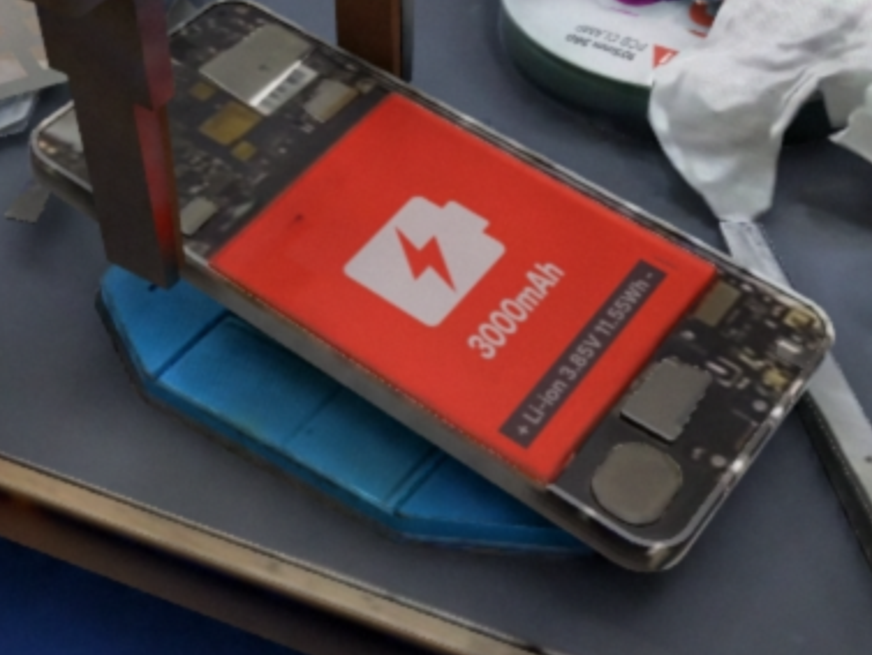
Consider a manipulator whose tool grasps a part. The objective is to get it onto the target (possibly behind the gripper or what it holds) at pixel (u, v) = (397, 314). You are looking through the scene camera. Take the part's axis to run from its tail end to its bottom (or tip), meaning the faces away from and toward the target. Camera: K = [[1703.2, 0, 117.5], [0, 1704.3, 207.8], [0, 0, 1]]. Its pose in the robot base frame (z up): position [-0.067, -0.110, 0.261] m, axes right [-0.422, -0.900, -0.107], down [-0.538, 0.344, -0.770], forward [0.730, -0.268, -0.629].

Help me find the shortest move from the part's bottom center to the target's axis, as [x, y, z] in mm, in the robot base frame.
[4.5, -0.2, 0.0]
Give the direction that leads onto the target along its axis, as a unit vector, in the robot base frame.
[0.00, 0.00, -1.00]
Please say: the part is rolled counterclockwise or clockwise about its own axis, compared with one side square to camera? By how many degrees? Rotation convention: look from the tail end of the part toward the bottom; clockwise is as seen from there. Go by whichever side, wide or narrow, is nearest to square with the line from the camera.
Clockwise, 25 degrees
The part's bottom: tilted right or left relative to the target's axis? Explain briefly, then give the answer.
Bottom at (408, 255)
10 mm back along its center line: (415, 222)
If it were straight, that would be at (408, 218)
The difference has a component of 7.4 px right
At about 5.06 px/mm, that's 7.4 / 5.06 = 1.5 mm
Its tail end leans asin(1.5 / 10) = 9° that way, so its bottom points left
Answer: Left
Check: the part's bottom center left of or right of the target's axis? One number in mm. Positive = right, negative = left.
2.2
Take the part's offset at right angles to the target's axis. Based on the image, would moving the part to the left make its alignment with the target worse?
No
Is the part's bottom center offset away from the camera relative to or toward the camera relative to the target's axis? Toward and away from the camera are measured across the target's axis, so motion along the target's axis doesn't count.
Toward
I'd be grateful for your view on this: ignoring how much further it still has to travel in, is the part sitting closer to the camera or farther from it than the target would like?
closer
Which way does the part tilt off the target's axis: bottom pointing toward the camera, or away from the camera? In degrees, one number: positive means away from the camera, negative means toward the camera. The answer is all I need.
7
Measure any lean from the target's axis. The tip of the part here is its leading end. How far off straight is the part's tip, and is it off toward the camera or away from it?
7°, away from the camera
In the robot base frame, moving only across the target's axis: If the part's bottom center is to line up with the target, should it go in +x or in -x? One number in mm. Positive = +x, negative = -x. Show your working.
Move right ≈ -2.2 mm, along [-0.54, -0.84, 0.00]
Move away from the camera ≈ 3.9 mm, along [0.84, -0.54, 0.00]
x: -2.2 × -0.54 + 3.9 × 0.84 = 4.5 mm
Answer: 4.5
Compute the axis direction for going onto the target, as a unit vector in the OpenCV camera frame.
[0.11, 0.77, 0.63]
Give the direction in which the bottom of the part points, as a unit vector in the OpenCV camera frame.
[-0.02, 0.68, 0.73]
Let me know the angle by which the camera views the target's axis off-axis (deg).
47 degrees
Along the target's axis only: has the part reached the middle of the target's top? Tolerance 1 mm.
No
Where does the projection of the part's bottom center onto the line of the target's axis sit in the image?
(397, 243)
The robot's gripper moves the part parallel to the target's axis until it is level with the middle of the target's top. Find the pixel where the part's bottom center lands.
(408, 327)
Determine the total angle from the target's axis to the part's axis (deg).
11 degrees
